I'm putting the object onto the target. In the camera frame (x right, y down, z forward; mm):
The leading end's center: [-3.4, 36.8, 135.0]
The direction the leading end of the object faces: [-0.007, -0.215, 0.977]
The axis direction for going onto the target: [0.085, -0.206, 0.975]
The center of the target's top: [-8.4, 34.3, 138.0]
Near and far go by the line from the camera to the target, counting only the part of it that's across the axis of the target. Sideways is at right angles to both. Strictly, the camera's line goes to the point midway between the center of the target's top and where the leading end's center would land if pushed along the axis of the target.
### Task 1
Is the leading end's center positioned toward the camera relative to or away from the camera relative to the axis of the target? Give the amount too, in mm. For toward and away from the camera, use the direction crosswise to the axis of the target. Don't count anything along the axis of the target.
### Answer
0.4 mm away
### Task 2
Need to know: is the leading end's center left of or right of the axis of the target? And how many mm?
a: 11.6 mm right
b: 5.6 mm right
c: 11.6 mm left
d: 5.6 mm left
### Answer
b
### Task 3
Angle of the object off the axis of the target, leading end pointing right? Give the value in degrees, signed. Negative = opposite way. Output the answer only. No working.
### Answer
-5.3
